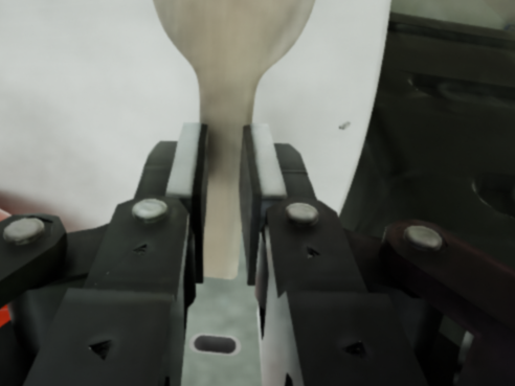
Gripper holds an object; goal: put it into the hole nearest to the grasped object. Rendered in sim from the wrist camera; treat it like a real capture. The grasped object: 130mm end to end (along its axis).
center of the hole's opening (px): (215, 344)
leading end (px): (217, 273)
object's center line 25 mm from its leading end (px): (219, 230)
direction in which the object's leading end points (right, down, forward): [-0.06, 0.75, 0.66]
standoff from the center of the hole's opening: 21 mm
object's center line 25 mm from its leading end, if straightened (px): (218, 223)
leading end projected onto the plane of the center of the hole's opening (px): (216, 310)
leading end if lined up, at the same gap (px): (215, 307)
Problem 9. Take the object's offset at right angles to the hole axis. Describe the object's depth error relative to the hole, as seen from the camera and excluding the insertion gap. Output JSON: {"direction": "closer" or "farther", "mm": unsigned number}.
{"direction": "farther", "mm": 14}
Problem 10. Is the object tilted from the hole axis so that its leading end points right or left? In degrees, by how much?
1° left
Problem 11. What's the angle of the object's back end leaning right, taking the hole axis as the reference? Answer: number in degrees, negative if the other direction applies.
1
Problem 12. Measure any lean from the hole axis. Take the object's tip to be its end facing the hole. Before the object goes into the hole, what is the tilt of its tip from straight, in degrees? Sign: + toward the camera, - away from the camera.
-6°
